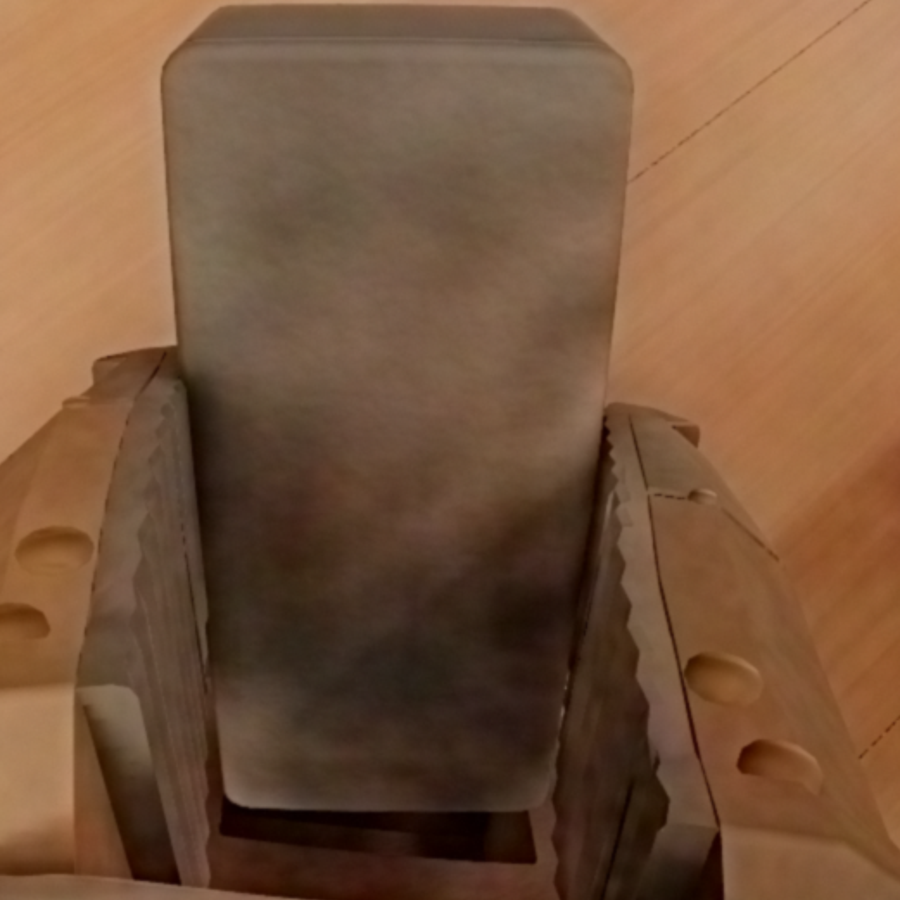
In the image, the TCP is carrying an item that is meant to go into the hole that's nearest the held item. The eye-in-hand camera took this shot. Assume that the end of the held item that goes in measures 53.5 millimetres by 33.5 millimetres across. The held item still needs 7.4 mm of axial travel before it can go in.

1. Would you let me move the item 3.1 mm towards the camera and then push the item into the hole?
Not yet. Tilt the item's back end 8° right and 8° away from the camera, pivoting on its leading end. Then make that move, and guide it straight in.
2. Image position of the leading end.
(386, 744)
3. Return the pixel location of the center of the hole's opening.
(378, 785)
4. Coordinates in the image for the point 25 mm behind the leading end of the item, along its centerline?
(389, 641)
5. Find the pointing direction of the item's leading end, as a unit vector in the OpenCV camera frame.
[0.00, 0.92, 0.40]
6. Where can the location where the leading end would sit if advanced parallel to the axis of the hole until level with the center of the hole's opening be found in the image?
(379, 774)
